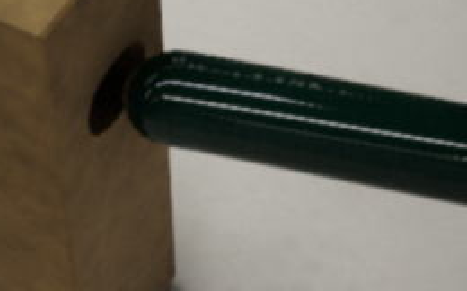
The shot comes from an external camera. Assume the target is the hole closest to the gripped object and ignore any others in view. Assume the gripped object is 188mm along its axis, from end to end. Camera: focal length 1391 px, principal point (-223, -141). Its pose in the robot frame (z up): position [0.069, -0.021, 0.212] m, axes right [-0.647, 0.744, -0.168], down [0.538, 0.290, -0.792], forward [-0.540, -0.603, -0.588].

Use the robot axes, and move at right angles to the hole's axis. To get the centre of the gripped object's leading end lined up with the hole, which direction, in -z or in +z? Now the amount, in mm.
-z, 0.3 mm
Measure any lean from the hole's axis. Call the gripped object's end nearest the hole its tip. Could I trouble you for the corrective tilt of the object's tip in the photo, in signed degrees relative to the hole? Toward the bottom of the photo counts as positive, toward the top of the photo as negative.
-12°
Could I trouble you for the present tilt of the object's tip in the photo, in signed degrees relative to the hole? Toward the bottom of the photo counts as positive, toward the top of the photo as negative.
+12°
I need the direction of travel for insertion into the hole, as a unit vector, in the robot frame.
[0.00, -1.00, 0.00]
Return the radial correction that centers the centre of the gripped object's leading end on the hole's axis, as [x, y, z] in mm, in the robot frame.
[0.6, 0.0, -0.3]
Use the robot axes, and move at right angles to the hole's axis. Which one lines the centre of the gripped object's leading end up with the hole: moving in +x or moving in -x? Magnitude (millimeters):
+x, 0.6 mm
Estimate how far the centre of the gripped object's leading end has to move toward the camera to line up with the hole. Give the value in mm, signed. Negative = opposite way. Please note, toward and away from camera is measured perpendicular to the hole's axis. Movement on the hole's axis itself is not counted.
0.2
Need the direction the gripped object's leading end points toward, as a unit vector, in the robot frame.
[0.12, -0.98, -0.17]
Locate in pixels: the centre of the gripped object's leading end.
(130, 88)
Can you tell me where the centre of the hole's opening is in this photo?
(117, 88)
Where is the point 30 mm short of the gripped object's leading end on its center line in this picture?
(351, 132)
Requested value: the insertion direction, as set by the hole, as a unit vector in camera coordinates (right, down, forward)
[-0.74, -0.29, 0.60]
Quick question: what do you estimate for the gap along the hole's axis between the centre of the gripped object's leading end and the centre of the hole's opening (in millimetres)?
1.7 mm
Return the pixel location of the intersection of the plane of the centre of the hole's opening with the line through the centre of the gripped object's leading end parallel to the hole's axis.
(119, 84)
